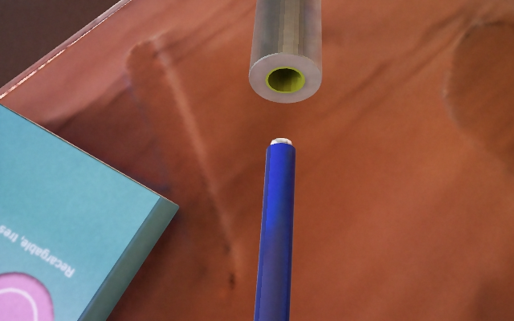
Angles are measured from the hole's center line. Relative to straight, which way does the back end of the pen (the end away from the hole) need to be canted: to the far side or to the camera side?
Camera side
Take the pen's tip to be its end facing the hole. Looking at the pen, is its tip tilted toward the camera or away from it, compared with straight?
toward
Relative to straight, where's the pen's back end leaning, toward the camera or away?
It's leaning away from the camera.
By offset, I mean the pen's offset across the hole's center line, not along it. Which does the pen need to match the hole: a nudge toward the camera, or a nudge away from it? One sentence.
It needs a nudge away from the camera.
